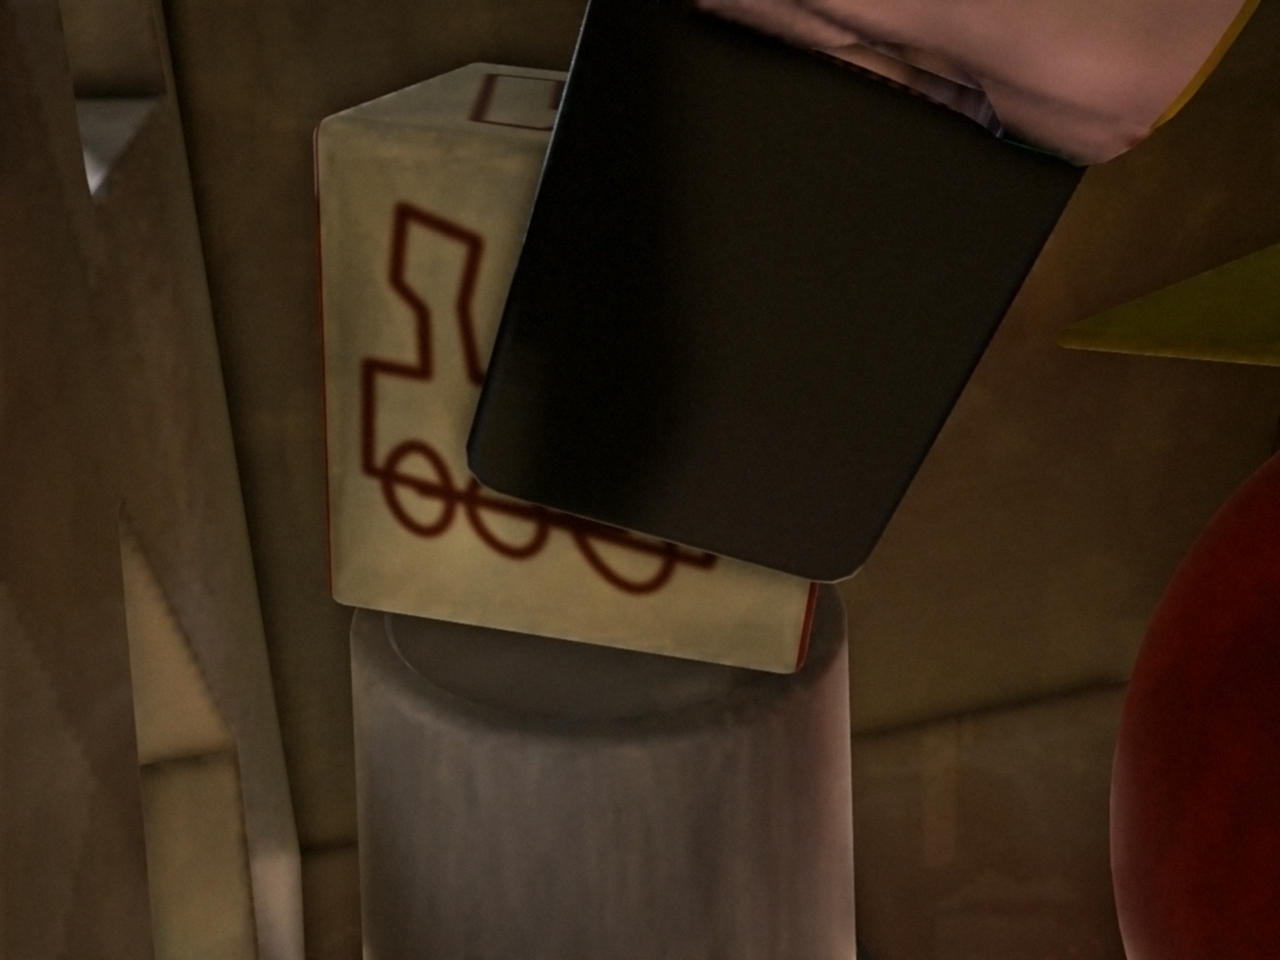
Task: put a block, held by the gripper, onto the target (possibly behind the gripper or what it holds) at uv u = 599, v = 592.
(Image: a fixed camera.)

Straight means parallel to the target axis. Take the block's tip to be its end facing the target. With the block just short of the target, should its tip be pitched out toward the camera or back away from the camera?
Out toward the camera
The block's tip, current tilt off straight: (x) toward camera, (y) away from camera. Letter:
y
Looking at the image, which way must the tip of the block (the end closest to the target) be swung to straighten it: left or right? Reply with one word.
right
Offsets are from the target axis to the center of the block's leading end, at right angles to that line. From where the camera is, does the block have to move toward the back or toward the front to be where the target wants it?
back
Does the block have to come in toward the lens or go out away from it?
out
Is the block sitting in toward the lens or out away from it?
in
